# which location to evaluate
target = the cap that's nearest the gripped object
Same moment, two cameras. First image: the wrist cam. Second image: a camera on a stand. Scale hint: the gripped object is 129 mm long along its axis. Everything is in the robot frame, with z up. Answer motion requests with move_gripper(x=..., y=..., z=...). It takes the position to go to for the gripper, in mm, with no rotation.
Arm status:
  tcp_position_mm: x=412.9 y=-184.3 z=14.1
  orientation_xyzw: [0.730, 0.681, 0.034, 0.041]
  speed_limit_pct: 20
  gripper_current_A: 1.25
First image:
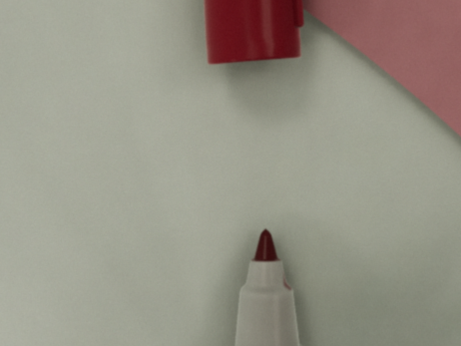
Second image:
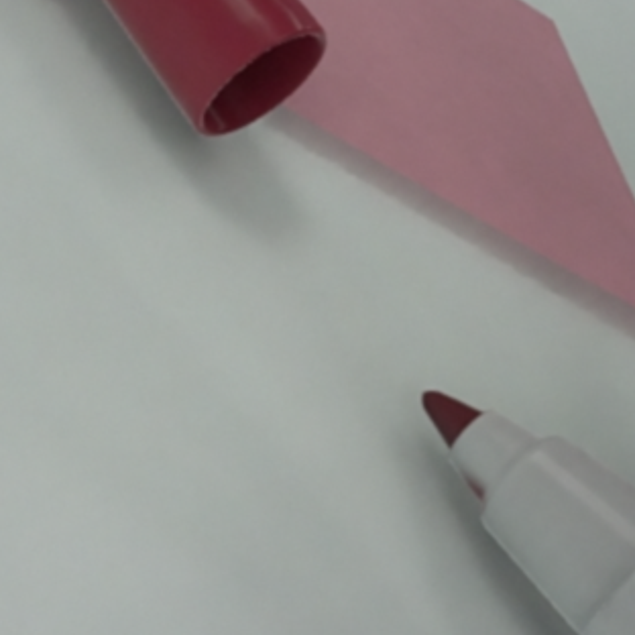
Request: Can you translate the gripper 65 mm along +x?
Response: move_gripper(x=477.9, y=-184.3, z=14.1)
